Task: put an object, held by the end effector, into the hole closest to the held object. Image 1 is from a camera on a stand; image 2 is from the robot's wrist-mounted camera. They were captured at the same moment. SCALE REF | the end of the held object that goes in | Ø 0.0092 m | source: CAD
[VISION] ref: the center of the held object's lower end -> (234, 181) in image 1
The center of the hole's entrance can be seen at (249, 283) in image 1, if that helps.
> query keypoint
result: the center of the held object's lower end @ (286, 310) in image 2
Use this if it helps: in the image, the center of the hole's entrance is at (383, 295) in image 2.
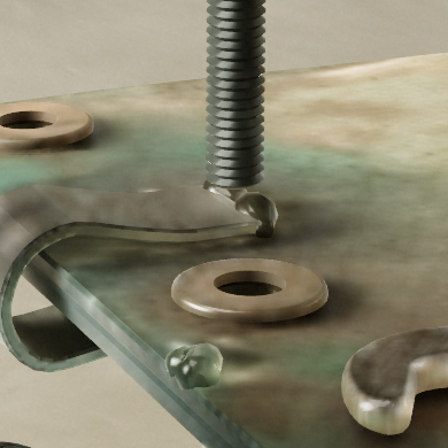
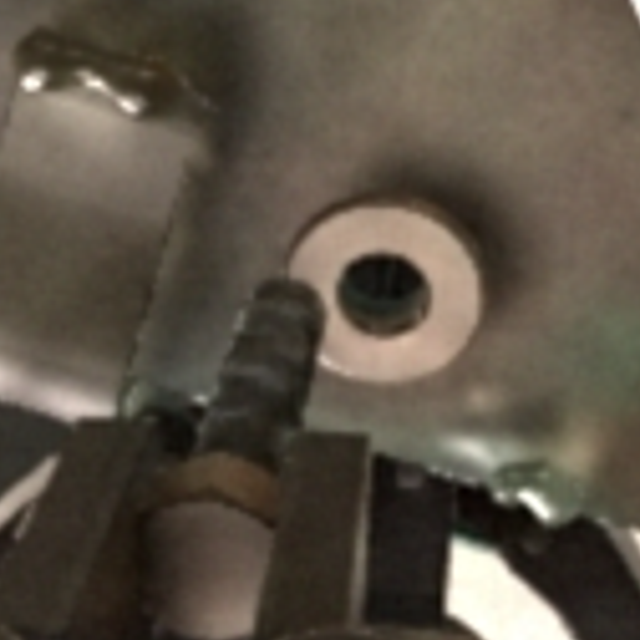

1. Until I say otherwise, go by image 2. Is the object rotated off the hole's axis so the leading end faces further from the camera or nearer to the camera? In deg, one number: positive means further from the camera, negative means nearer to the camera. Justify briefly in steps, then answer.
Leading end at (286, 310)
30 mm back along its center line: (240, 464)
If it were straight, that would be at (236, 458)
The difference has a component of 4.5 px further from the camera
At about 9.21 px/mm, that's 4.5 / 9.21 = 0.5 mm
Its tail end leans asin(0.5 / 30) = 1° that way, so its leading end points nearer to the camera
Final answer: -1

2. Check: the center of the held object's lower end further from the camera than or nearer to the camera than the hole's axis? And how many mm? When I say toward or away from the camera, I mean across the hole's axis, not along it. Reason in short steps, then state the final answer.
Image 2: leading end at (286, 310), hole at (383, 295)
Image 1: leading end at (234, 181), hole at (249, 283)
Let g be the gap along the axis, d the offset away from image 2's camera, and s the offset to the right in image 2
s ≈ -9.8 mm
In image 2 it looks 4.0 mm out along the axis: 0.46 g + 0.89 d + 0.05 s = 4.0
In image 1 it looks 15.7 mm out along the axis: 0.94 g - 0.15 d - 0.31 s = 15.7
Solving: g = 13.2 mm, d = -1.8 mm
Final answer: Nearer, 1.8 mm

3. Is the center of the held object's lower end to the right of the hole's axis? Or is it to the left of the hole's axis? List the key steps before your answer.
Leading end at (286, 310), hole at (383, 295)
Gap along the axis ≈ 13.2 mm
Pushed straight in, it lands at (304, 257)
Its miss has a component of 86.1 px to the left
Scale that way ≈ 8.81 px/mm
Offset = 86.1 / 8.81 = 9.8 mm
Final answer: Left

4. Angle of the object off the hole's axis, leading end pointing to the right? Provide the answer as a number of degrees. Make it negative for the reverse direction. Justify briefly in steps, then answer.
Leading end at (286, 310)
30 mm back along its center line: (240, 464)
If it were straight, that would be at (236, 458)
The difference has a component of 5.6 px to the right
At about 10.91 px/mm, that's 5.6 / 10.91 = 0.5 mm
Its tail end leans asin(0.5 / 30) = 1° that way, so its leading end points to the left
Final answer: -1
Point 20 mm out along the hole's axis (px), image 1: (252, 159)
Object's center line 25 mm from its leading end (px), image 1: (236, 26)
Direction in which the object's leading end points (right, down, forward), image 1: [0.01, 0.94, 0.35]
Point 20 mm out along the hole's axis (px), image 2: (363, 380)
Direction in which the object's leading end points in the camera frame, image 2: [0.08, -0.43, 0.90]
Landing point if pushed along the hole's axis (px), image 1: (233, 262)

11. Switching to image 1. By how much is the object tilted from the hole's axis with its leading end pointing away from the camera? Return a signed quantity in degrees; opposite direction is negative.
1
